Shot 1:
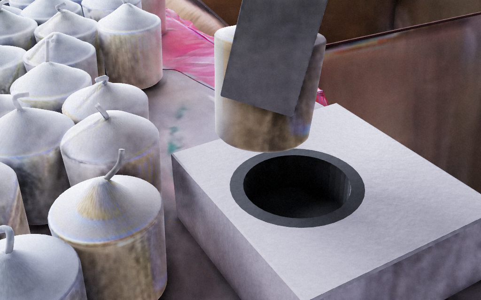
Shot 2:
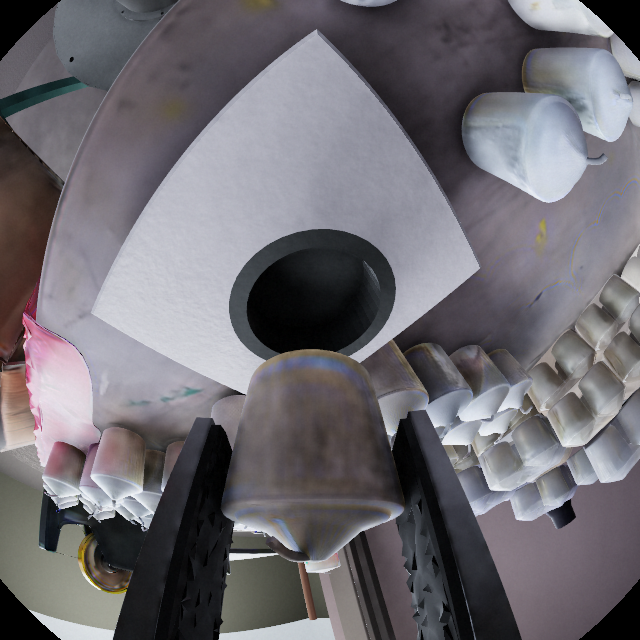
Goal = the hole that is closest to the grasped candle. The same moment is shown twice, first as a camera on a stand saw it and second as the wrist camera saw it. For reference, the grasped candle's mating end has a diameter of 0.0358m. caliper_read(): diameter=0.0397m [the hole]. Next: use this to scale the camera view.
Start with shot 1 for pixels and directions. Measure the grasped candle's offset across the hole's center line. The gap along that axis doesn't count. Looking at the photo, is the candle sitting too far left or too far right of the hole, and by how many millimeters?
Too far left, 13.4 mm
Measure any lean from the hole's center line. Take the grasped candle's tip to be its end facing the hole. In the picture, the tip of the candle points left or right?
left
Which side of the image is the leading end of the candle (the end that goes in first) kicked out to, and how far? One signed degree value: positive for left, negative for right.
3°
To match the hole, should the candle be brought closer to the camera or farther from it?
Closer
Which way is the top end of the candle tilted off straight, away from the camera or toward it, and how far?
Away from the camera, 9 degrees
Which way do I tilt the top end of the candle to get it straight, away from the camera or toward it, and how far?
Toward the camera, 9 degrees
